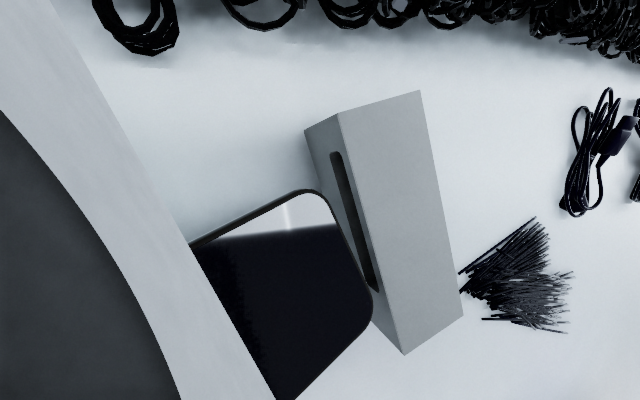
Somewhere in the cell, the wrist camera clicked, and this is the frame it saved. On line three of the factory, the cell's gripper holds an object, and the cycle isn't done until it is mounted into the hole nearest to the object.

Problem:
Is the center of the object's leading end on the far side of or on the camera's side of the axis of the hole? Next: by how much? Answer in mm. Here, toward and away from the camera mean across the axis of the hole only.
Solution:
camera's side, 1 mm

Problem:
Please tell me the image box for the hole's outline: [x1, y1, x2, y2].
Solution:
[328, 150, 380, 295]

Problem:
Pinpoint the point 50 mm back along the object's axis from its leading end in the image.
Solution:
(251, 317)

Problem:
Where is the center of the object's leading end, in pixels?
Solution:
(346, 248)

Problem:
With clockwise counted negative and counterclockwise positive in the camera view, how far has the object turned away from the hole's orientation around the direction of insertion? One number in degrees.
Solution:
+8°

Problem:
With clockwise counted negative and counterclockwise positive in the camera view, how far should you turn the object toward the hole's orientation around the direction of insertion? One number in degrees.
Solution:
-8°

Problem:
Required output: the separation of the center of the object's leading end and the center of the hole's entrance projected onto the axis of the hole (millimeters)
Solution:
9 mm

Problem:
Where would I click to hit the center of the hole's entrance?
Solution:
(355, 225)

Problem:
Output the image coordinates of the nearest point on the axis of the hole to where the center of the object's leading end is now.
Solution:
(338, 232)

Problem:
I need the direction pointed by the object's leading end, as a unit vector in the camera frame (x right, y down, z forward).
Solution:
[0.77, -0.43, 0.47]

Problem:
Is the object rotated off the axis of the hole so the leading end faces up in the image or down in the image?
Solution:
up

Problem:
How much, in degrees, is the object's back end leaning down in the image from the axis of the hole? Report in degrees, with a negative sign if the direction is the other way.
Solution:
9

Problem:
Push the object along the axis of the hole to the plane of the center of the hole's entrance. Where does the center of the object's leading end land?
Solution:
(363, 240)

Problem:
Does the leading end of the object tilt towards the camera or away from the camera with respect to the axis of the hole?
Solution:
away

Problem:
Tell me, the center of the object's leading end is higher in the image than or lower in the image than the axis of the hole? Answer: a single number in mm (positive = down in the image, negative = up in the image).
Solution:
8

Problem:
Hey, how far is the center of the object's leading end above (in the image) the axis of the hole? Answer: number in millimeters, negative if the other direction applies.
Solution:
-8
